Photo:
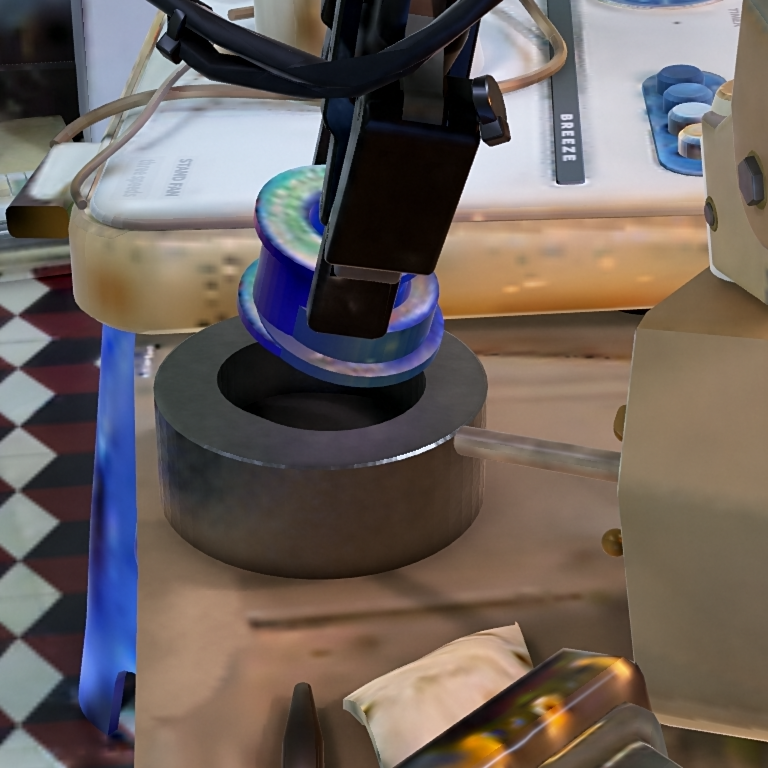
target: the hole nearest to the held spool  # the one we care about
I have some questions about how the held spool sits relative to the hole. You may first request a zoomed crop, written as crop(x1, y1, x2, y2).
crop(130, 80, 600, 550)
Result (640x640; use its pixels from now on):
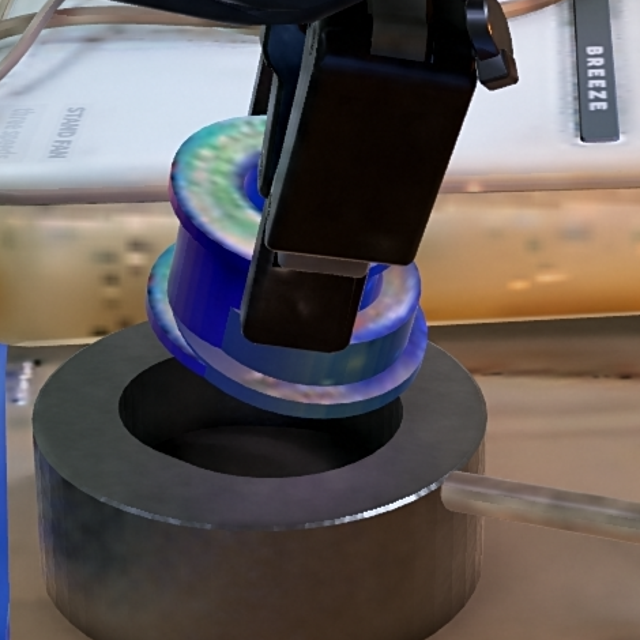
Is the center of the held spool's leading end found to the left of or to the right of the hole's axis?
right
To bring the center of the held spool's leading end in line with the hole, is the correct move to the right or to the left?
left
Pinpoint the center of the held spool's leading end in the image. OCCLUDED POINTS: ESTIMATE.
[283, 325]
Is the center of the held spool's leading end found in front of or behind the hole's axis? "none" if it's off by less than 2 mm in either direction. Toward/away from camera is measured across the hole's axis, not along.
none
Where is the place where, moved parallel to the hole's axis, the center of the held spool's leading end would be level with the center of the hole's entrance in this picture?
[284, 407]
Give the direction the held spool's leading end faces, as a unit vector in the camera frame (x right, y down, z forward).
[-0.22, 0.72, 0.65]
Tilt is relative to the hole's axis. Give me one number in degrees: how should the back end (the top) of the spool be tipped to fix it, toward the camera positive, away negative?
-12.6°
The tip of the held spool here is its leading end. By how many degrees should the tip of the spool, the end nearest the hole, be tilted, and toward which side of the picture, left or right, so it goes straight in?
12.1° to the right
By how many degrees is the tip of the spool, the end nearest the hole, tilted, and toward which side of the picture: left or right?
12.1° to the left
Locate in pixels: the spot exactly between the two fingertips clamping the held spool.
[287, 254]
